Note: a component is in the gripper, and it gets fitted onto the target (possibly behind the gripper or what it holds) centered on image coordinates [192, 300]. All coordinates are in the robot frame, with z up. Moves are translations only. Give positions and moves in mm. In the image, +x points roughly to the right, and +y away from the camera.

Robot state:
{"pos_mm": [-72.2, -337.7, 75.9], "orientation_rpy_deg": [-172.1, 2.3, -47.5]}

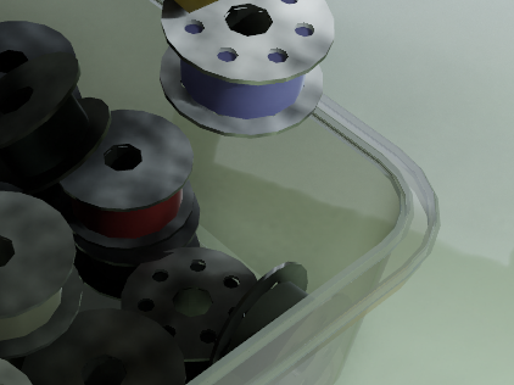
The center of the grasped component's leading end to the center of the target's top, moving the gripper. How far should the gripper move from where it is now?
[-5.0, -13.8, -28.4]

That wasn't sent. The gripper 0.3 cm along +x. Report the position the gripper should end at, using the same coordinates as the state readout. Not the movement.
[-69.2, -337.7, 75.9]
